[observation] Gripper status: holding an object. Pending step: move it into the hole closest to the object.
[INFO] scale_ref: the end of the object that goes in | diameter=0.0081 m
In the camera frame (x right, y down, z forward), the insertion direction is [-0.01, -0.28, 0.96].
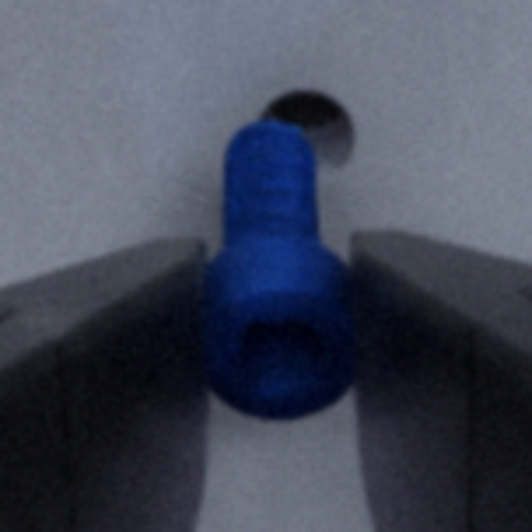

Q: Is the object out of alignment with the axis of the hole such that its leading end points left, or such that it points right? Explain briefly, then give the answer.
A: Leading end at (270, 157)
20 mm back along its center line: (277, 295)
If it were straight, that would be at (261, 256)
The difference has a component of 19.2 px right
At about 12.82 px/mm, that's 19.2 / 12.82 = 1.5 mm
Its rear end leans asin(1.5 / 20) = 4° that way, so its leading end points left
Answer: left

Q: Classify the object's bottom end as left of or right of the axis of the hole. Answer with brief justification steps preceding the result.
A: Leading end at (270, 157), hole at (304, 138)
Gap along the axis ≈ 8.4 mm
Pushed straight in, it lands at (273, 123)
Its miss has a component of 32.0 px left
Scale that way ≈ 10.83 px/mm
Offset = 32.0 / 10.83 = 3.0 mm
Answer: left

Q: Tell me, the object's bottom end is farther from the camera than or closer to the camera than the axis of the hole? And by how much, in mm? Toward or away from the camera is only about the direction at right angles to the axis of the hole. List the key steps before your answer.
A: Leading end at (270, 157), hole at (304, 138)
Gap along the axis ≈ 8.4 mm
Pushed straight in, it lands at (273, 123)
Its miss has a component of 13.3 px closer to the camera
Scale that way ≈ 10.1 px/mm
Offset = 13.3 / 10.1 = 1.3 mm
Answer: closer, 1.3 mm

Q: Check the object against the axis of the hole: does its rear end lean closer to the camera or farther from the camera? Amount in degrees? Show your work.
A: If it were straight, the object would be seen about 23° from end-on
It's seen about 32° from end-on
Its rear end leans 32 - 23 = 9° farther from the camera, so its leading end points closer to the camera
Answer: farther, 9°

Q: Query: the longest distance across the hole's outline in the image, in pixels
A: 97 px

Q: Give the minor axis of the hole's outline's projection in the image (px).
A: 91 px

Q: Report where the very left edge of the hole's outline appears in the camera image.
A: (255, 135)

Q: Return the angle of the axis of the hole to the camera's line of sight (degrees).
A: 22°
